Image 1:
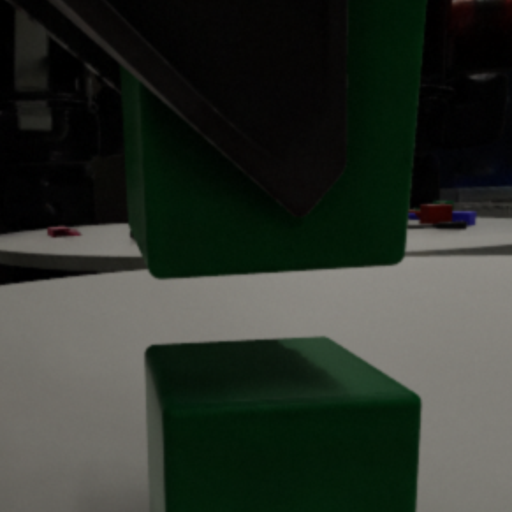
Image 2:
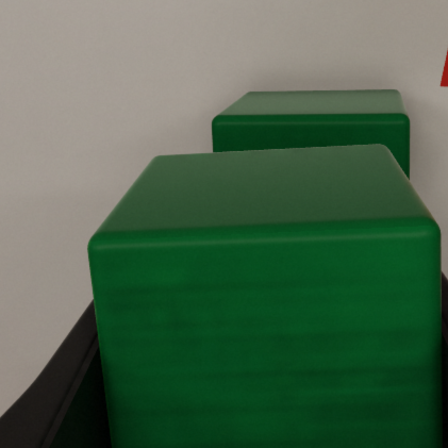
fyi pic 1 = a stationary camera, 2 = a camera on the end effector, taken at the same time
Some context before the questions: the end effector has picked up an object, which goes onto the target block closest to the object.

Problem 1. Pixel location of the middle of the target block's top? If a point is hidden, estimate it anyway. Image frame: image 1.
(261, 363)

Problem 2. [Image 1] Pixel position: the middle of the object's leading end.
(246, 246)

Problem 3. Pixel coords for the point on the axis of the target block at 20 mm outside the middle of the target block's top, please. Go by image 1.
(261, 275)

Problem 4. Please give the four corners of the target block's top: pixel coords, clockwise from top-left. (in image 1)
(144, 343), (328, 334), (423, 391), (164, 406)

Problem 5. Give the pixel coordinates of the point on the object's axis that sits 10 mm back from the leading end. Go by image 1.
(247, 202)

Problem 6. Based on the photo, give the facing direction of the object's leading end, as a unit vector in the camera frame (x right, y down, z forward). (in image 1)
[0.04, 0.95, 0.31]

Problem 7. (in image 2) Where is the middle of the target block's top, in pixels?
(308, 213)

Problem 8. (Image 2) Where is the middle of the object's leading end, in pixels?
(275, 258)

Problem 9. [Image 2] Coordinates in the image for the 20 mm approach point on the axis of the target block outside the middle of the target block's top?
(300, 240)

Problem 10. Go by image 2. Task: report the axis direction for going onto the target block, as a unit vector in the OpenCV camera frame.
[0.17, -0.21, 0.96]

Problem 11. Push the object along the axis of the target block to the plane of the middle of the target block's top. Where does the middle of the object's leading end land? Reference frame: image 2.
(290, 220)

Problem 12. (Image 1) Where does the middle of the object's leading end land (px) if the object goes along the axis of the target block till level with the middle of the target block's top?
(247, 358)

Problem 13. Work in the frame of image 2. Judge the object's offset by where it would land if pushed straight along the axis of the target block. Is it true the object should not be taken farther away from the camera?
Yes

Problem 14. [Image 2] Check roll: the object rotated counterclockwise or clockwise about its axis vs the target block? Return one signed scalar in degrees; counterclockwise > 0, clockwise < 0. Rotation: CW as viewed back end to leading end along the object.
1.3

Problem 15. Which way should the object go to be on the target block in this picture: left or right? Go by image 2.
right

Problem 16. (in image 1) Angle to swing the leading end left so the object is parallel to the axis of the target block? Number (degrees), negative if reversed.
-1.4

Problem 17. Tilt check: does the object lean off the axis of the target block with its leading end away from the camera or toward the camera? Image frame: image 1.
away

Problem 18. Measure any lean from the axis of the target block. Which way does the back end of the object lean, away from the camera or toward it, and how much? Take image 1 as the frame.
Toward the camera, 7.7 degrees.

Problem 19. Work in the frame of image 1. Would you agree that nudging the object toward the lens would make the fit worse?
No

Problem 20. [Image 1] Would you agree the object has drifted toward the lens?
No
